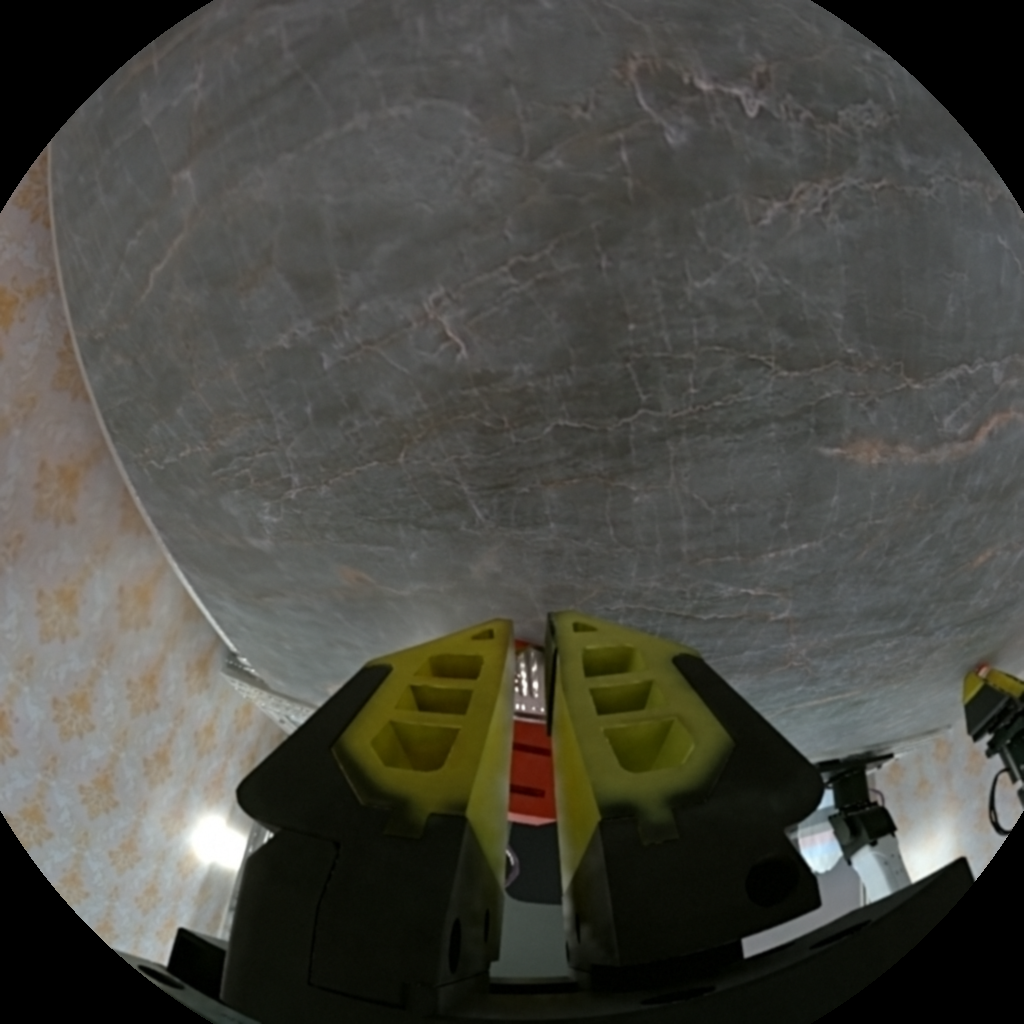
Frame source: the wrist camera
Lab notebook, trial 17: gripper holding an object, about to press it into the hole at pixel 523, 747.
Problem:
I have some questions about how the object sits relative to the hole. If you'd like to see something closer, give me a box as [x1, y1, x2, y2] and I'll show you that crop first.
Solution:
[380, 580, 670, 870]
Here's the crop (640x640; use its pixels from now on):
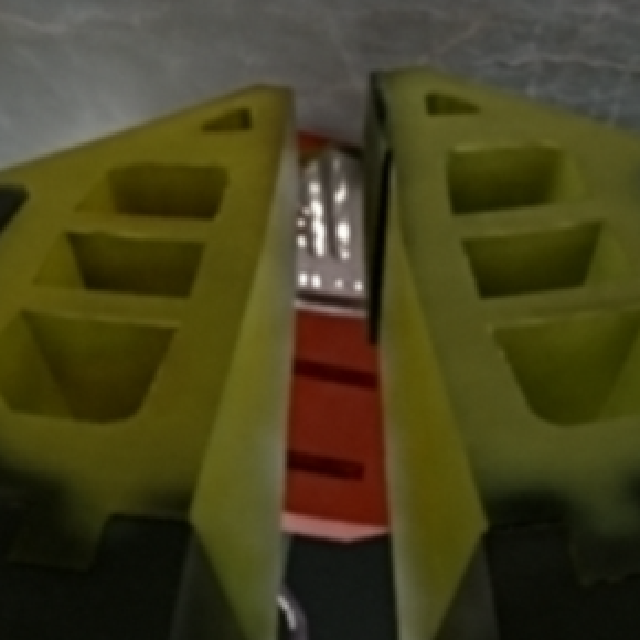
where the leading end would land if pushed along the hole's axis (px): (270, 387)
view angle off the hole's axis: 19°
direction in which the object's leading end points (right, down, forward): [0.06, 0.76, 0.65]
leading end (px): (340, 308)
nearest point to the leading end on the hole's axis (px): (398, 285)

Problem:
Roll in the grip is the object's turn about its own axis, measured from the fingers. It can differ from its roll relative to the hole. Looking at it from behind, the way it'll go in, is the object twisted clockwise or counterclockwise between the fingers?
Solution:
clockwise

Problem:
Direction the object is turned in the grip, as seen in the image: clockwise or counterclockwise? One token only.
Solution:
clockwise

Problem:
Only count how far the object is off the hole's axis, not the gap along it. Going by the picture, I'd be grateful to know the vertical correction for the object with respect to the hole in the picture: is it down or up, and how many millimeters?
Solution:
Up, 4.3 mm

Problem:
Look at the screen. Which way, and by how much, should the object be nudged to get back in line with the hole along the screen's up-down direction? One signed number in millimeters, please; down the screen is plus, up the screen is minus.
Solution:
-4.3 mm
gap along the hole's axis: 57.5 mm
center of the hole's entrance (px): (315, 370)

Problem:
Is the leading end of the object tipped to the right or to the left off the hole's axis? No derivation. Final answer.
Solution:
right

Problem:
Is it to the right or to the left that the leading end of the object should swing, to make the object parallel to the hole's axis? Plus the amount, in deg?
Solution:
15° left

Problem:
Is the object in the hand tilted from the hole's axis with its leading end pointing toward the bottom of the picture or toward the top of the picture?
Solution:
down
